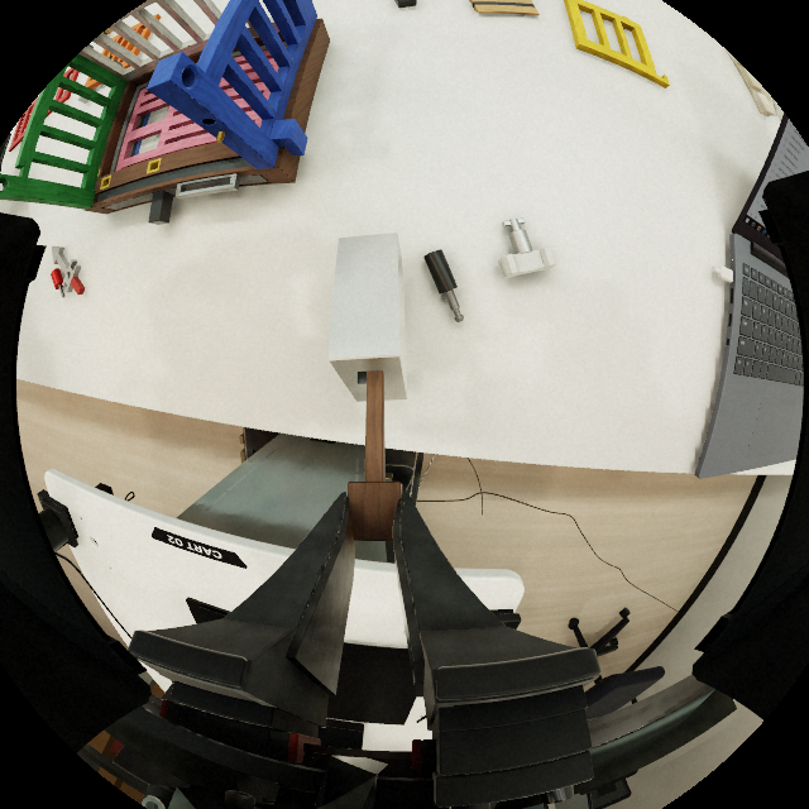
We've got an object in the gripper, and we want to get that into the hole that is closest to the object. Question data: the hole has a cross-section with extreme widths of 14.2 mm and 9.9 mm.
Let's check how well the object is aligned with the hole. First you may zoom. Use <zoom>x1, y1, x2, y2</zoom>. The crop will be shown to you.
<zoom>310, 320, 450, 460</zoom>
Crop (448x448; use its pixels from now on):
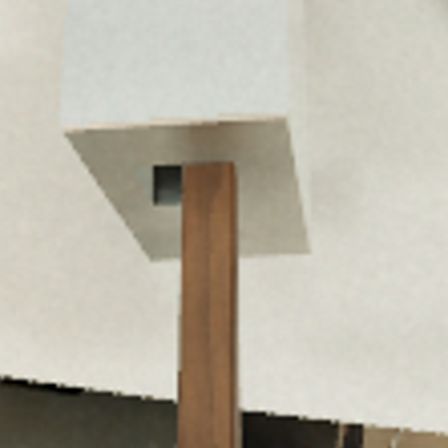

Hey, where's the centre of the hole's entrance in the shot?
[181, 185]

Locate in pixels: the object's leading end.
[211, 169]

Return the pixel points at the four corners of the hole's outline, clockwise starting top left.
[130, 166], [213, 162], [228, 201], [153, 205]

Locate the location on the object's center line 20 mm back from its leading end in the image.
[210, 337]

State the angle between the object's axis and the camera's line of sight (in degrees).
69

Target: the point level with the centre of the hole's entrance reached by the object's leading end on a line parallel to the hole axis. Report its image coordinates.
[211, 161]

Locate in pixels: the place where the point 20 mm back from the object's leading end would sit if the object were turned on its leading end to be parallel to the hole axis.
[211, 337]

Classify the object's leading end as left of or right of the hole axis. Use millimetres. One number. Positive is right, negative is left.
3.5

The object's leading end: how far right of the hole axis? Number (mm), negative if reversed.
3.5

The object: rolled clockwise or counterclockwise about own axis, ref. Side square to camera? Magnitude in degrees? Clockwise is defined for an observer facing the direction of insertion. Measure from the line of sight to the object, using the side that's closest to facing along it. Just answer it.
6° counterclockwise

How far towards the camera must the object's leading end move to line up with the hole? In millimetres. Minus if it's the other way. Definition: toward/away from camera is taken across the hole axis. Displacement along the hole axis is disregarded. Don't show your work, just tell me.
-8.0

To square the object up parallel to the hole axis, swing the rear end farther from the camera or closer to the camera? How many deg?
0°
